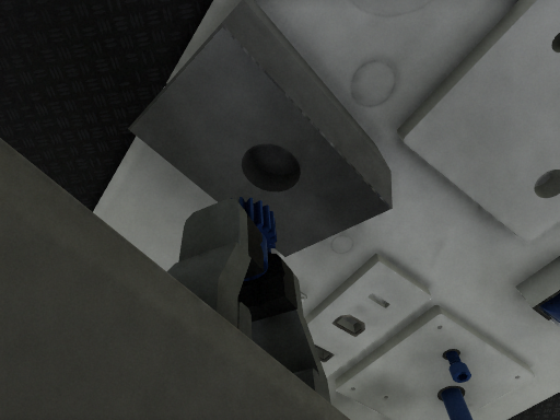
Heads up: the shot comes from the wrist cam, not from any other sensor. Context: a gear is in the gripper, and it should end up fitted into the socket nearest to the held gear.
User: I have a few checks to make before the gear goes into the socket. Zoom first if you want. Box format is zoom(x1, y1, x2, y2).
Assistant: zoom(160, 110, 360, 310)
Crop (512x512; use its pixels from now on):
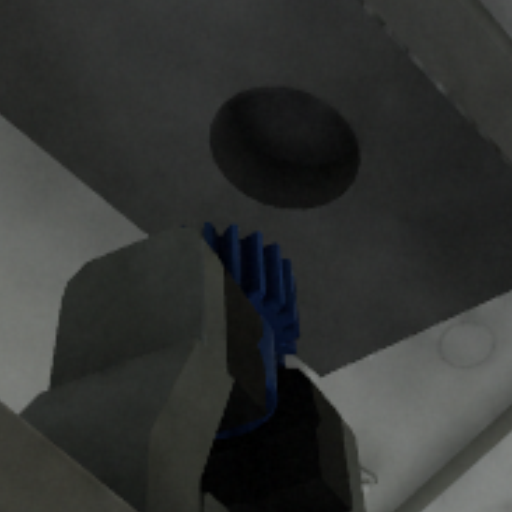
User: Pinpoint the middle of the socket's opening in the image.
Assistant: (283, 151)
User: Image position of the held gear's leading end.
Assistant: (212, 281)
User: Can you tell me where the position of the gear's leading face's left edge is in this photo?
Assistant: (130, 269)
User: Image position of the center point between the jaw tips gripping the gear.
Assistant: (223, 341)
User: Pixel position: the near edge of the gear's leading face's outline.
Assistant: (230, 223)
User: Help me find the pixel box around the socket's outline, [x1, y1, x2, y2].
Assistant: [209, 86, 359, 209]
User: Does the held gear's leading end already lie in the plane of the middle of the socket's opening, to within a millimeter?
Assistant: no
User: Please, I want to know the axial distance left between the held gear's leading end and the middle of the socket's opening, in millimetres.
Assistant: 32.7
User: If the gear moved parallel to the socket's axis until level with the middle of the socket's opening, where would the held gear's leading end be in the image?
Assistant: (265, 135)
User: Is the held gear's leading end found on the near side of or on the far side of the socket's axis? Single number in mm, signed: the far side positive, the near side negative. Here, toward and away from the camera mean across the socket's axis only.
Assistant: -1.8
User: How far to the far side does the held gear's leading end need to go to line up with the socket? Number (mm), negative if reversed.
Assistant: 1.8
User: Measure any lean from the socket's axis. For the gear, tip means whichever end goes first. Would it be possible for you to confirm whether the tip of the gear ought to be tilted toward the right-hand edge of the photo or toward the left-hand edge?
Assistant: It ought to be tilted toward the right-hand edge.
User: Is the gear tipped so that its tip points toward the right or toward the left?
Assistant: Its tip points toward the left.
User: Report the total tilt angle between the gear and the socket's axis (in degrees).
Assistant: 15
